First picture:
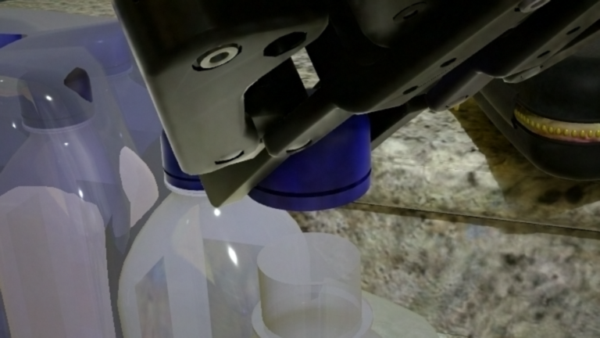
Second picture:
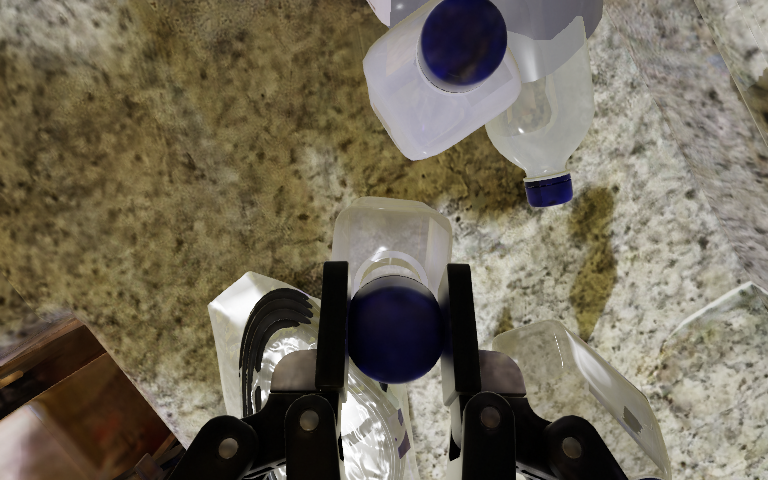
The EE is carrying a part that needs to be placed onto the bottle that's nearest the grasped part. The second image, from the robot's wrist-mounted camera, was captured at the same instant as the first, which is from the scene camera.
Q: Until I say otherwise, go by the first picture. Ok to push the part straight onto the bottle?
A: Yes. It's lined up and straight, so guide it straight on.
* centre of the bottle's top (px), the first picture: (308, 256)
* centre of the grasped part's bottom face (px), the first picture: (307, 182)
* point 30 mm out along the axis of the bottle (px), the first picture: (304, 146)
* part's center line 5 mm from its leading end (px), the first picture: (306, 163)
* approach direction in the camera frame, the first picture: [0.04, 0.91, 0.41]
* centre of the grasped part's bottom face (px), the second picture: (393, 317)
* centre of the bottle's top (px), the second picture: (391, 298)
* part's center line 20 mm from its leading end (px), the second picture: (395, 342)
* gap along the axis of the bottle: 20.6 mm
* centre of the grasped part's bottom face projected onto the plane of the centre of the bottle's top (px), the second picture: (392, 299)
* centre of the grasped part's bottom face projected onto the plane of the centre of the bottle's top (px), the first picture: (310, 256)
